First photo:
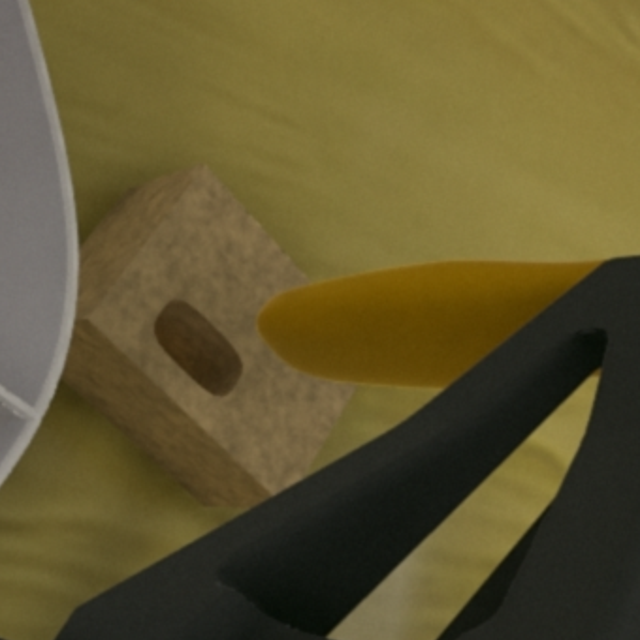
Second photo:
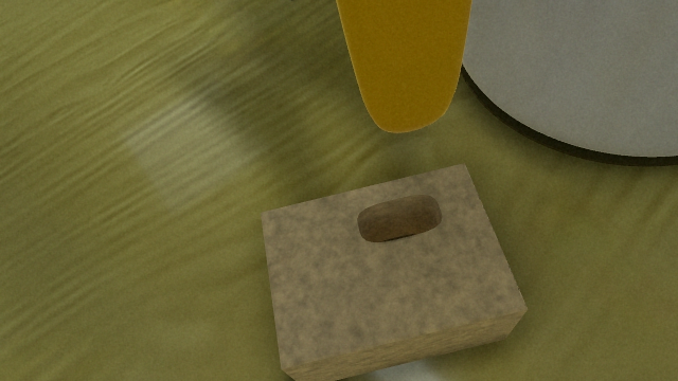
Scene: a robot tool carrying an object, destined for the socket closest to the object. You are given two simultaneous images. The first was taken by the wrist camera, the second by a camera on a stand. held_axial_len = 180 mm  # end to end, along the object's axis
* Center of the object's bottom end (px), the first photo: (274, 337)
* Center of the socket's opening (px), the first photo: (199, 348)
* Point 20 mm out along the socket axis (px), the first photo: (260, 339)
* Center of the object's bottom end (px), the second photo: (410, 123)
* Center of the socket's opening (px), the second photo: (399, 218)
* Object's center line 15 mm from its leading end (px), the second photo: (408, 71)
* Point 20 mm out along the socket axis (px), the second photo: (398, 178)
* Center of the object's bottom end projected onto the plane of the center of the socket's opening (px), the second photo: (409, 199)
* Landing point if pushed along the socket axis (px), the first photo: (172, 352)

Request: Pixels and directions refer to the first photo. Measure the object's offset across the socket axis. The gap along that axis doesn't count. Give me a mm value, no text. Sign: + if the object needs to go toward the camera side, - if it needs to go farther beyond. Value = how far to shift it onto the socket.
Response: -6.5

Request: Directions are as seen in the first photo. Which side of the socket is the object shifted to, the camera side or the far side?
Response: The camera side, 6.5 mm.
